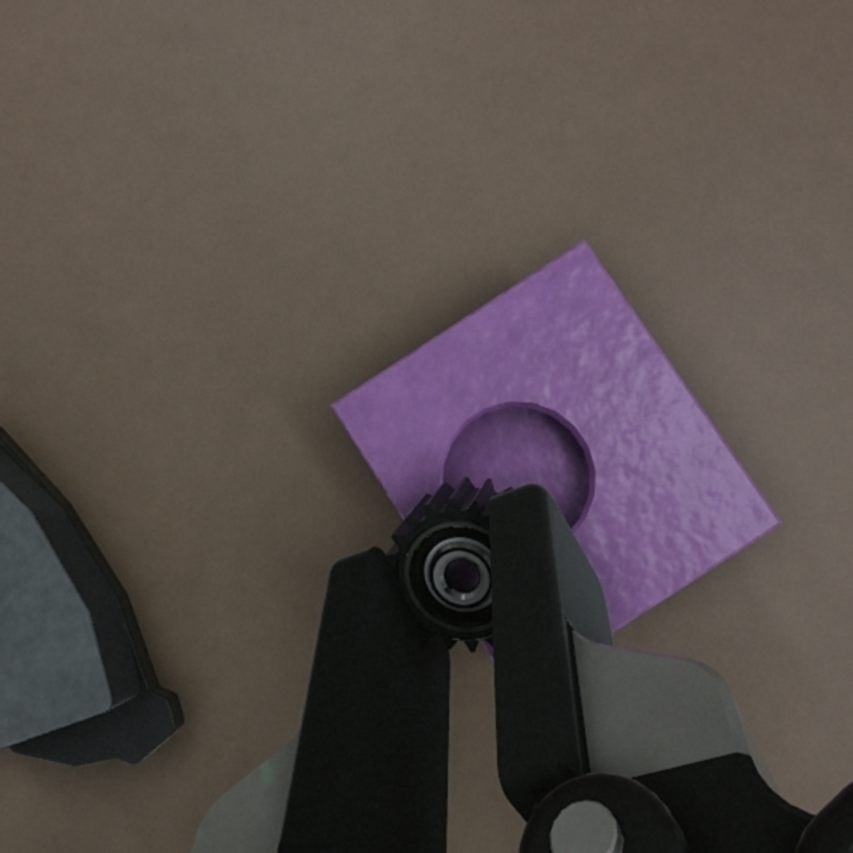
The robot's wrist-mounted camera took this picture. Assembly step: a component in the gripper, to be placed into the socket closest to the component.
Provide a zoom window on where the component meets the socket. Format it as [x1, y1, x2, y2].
[320, 320, 770, 770]
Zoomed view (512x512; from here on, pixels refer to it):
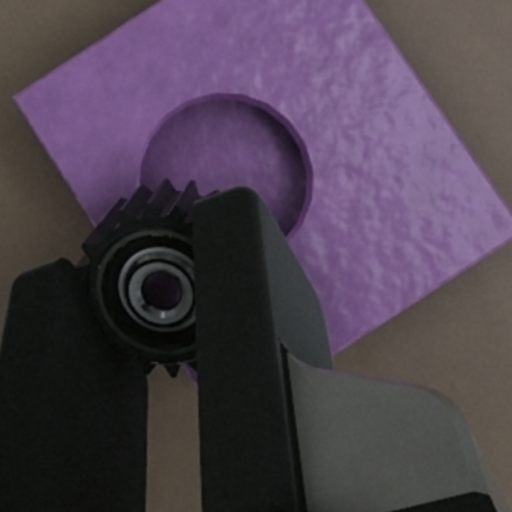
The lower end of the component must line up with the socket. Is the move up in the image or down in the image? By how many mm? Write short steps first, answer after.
Leading end at (179, 257), socket at (224, 180)
Gap along the axis ≈ 5.2 mm
Pushed straight in, it lands at (179, 255)
Its miss has a component of 75.5 px down in the image
Scale that way ≈ 8.09 px/mm
Offset = 75.5 / 8.09 = 9.3 mm
Answer: Up, 9.3 mm
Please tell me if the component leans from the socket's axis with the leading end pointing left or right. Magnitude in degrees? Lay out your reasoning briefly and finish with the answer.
Leading end at (179, 257)
10 mm back along its center line: (162, 289)
If it were straight, that would be at (178, 262)
The difference has a component of 15.8 px left
At about 9.24 px/mm, that's 15.8 / 9.24 = 1.7 mm
Its rear end leans asin(1.7 / 10) = 10° that way, so its leading end points right
Answer: Right, 10°
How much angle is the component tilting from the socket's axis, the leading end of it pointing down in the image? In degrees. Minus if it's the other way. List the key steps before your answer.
Leading end at (179, 257)
10 mm back along its center line: (162, 289)
If it were straight, that would be at (178, 262)
The difference has a component of 27.8 px down in the image
At about 9.34 px/mm, that's 27.8 / 9.34 = 3.0 mm
Its rear end leans asin(3.0 / 10) = 17° that way, so its leading end points up in the image
Answer: -17
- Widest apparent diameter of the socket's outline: 178 px
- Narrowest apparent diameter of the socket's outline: 174 px
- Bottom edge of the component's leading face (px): (184, 336)
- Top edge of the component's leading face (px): (173, 176)
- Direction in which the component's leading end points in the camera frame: [0.24, -0.21, 0.95]
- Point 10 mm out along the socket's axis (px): (227, 177)
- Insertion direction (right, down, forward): [0.07, 0.09, 0.99]
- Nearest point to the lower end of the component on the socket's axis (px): (225, 178)
